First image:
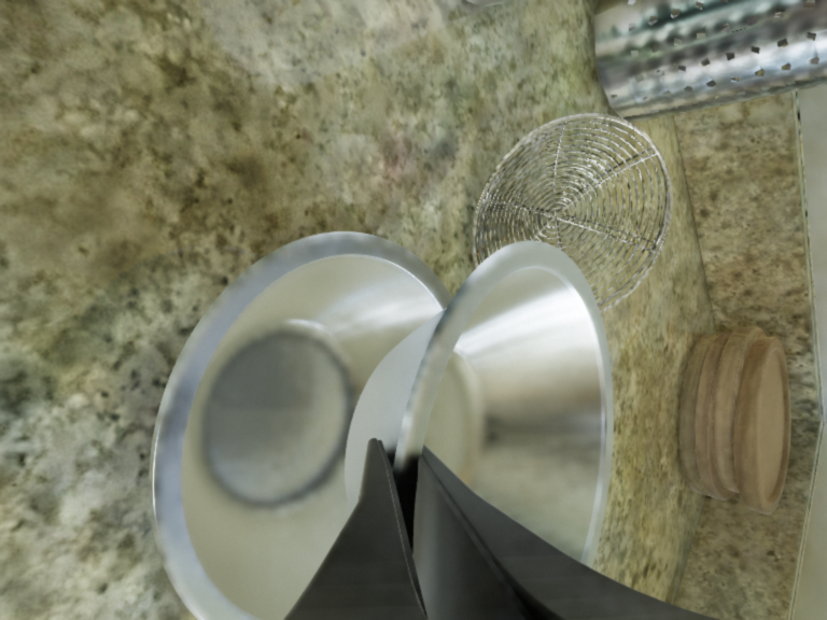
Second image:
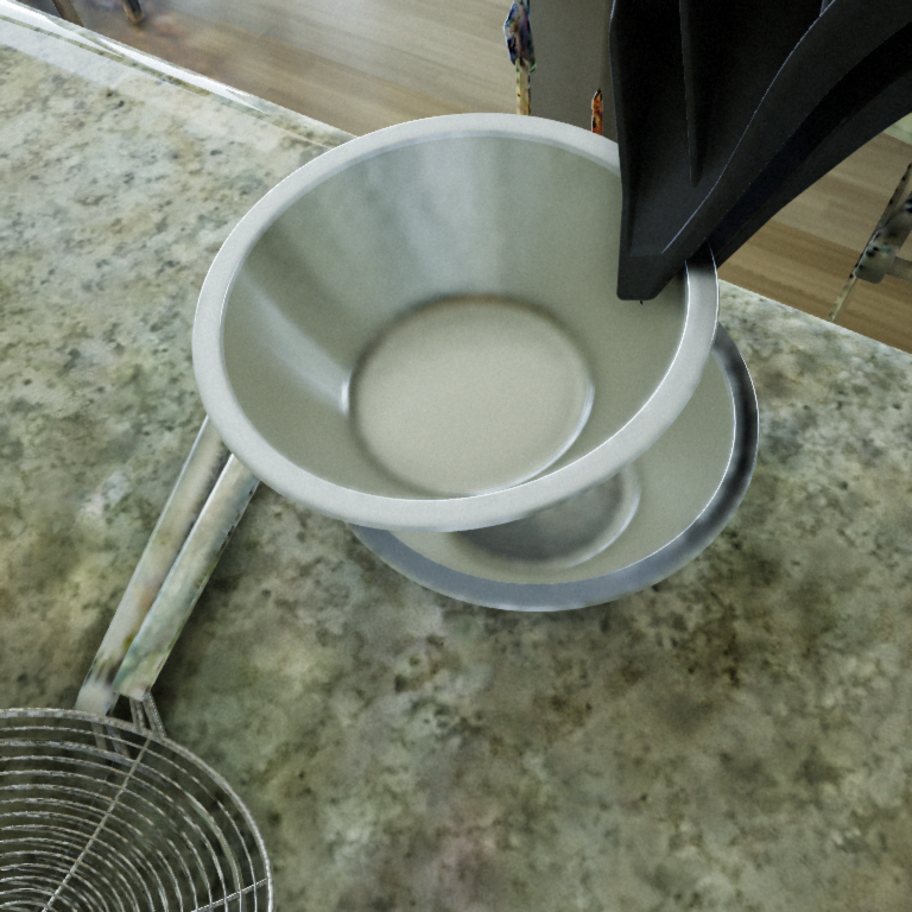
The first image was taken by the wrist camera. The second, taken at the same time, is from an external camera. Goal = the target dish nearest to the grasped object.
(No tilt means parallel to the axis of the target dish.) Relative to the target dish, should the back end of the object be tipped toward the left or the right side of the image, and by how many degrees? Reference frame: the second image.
Toward the right side, 4 degrees
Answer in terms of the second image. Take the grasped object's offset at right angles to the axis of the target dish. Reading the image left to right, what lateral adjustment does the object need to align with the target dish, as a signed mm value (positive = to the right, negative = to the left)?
+19.7 mm
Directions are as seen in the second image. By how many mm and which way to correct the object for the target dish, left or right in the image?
19.7 mm right
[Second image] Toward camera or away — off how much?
2.4 mm toward the camera.
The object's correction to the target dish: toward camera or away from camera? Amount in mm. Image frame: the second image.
Away from camera, 2.4 mm.
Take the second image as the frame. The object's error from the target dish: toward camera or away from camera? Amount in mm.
Toward camera, 2.4 mm.
